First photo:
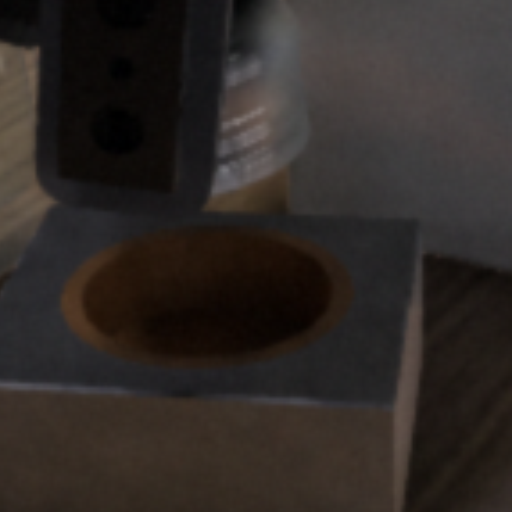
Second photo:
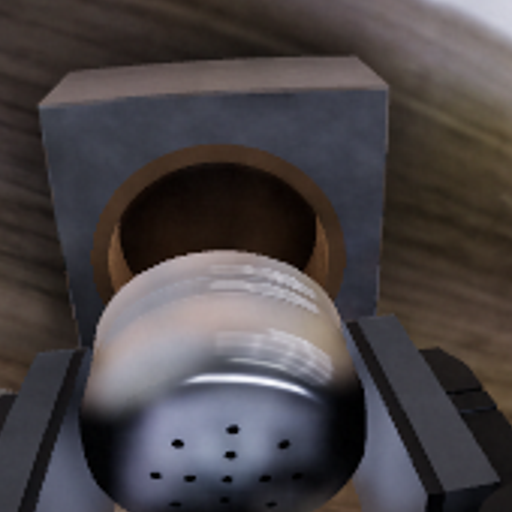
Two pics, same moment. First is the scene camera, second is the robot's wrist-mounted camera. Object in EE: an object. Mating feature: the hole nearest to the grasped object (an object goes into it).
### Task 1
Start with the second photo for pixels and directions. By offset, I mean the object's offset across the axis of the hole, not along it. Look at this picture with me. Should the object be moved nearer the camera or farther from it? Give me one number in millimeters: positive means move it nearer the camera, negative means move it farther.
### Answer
+1.7 mm

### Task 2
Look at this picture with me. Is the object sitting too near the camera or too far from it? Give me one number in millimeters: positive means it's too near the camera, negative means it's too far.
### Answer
-1.7 mm

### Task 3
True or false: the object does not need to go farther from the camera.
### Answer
True

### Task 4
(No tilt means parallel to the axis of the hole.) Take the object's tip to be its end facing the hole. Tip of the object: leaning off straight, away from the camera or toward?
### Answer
Toward

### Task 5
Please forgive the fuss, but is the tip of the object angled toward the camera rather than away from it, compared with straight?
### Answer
Yes
